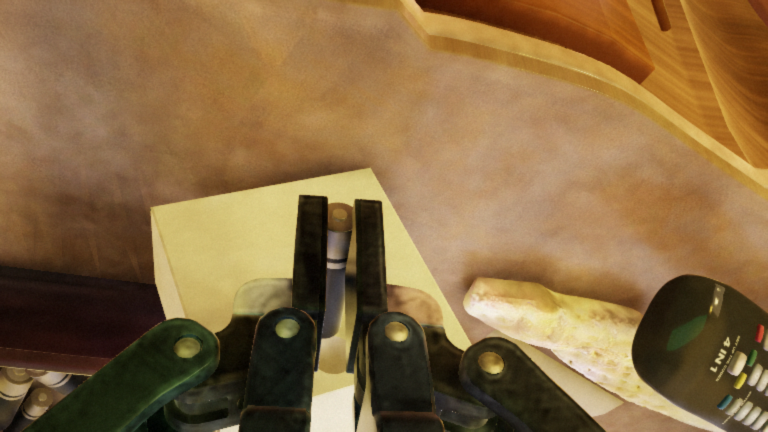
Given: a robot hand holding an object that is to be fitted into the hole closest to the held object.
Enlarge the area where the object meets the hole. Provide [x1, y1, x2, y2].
[230, 220, 420, 410]
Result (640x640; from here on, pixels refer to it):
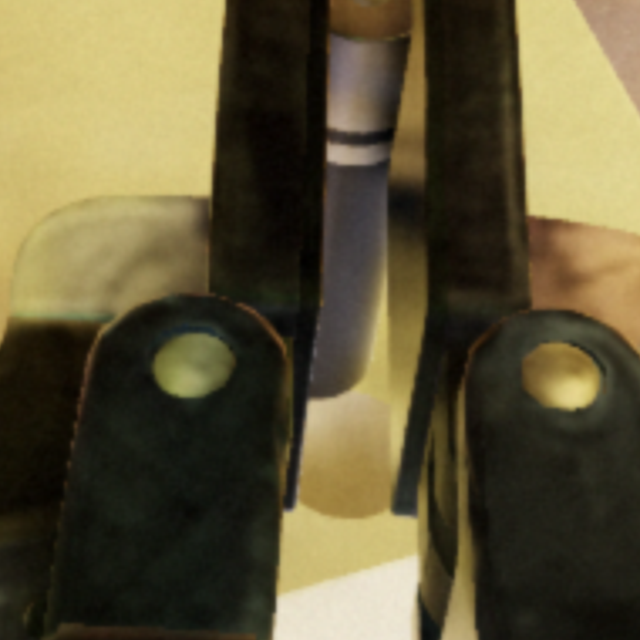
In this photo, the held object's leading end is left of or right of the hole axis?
left
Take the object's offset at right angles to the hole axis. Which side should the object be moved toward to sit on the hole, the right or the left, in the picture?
right
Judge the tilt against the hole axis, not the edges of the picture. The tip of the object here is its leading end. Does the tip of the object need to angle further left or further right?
Further left
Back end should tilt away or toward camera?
toward
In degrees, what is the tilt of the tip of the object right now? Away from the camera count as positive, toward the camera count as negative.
-2°
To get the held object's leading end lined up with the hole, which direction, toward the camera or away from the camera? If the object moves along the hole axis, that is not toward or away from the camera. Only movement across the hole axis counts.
toward
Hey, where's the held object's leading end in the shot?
(310, 354)
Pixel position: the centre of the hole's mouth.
(346, 453)
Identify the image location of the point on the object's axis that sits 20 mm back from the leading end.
(335, 199)
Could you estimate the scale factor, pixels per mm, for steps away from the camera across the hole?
10.1
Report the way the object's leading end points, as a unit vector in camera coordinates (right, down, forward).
[-0.15, 0.70, 0.70]
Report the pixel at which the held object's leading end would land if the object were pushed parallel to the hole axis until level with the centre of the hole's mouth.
(300, 406)
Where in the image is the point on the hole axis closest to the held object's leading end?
(358, 402)
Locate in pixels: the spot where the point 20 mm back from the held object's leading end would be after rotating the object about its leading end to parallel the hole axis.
(340, 206)
